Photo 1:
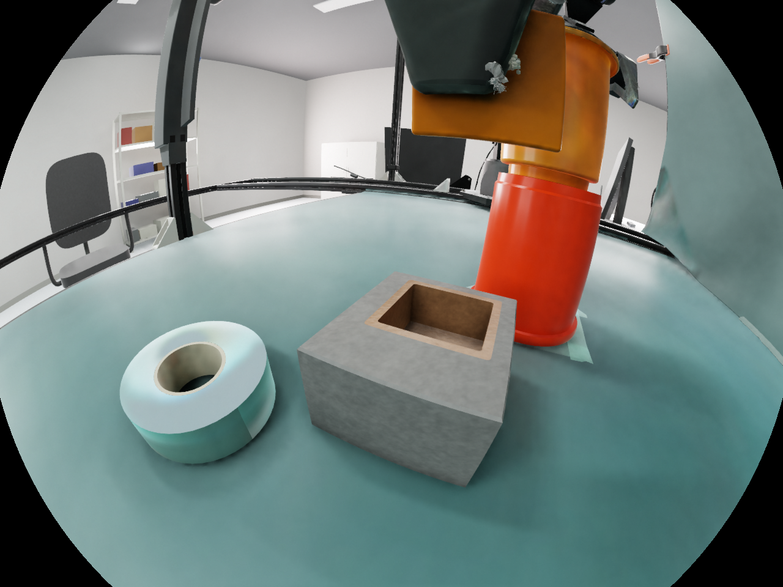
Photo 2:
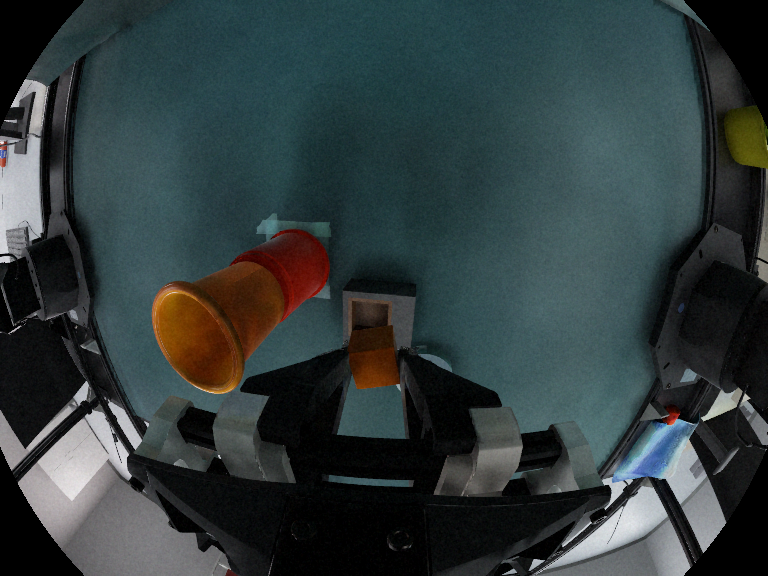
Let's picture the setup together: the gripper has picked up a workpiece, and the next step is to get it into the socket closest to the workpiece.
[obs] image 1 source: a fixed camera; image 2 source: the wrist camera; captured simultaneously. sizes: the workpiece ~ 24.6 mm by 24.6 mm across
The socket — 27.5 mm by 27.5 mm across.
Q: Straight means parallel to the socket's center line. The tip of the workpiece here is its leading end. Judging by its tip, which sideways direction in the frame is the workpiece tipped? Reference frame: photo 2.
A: Left
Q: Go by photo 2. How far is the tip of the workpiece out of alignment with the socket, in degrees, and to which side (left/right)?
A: 6 degrees, left
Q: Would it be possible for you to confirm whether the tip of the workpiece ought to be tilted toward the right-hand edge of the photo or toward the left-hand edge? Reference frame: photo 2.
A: It ought to be tilted toward the right-hand edge.
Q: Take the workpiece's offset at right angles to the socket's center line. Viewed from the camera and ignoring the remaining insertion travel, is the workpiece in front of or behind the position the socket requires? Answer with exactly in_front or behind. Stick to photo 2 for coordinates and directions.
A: in_front
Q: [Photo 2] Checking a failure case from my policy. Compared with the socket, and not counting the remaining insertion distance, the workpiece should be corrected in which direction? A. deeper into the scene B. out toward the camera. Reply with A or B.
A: A
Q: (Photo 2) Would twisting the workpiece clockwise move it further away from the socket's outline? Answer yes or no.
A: No
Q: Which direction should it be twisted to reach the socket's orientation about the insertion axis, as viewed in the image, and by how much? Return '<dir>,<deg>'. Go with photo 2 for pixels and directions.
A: clockwise,13
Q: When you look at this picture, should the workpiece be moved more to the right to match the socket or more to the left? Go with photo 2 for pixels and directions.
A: left
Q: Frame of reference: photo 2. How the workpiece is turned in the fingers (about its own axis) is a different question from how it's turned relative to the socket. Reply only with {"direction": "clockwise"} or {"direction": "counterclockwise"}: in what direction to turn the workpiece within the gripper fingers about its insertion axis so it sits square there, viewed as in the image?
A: {"direction": "clockwise"}
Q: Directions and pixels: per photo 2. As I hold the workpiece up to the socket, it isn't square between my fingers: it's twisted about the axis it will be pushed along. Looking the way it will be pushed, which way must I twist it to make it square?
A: Clockwise
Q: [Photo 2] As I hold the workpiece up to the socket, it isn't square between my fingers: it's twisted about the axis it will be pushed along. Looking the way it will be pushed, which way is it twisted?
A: Counterclockwise
